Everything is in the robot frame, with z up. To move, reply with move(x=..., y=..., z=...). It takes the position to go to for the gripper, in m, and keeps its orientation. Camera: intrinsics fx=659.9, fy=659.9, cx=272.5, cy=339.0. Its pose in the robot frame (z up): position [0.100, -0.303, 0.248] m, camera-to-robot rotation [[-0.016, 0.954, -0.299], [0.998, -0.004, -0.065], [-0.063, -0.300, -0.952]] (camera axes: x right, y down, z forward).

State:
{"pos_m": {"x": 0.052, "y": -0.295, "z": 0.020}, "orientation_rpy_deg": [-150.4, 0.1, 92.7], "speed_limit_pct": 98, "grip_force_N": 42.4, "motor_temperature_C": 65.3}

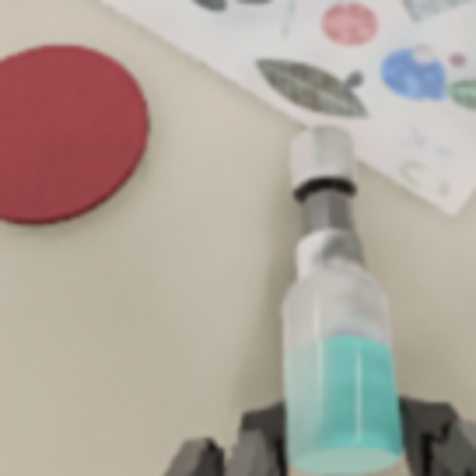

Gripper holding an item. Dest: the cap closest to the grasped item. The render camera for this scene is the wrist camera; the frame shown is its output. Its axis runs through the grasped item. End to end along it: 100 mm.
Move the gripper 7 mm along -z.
move(x=0.052, y=-0.295, z=0.013)
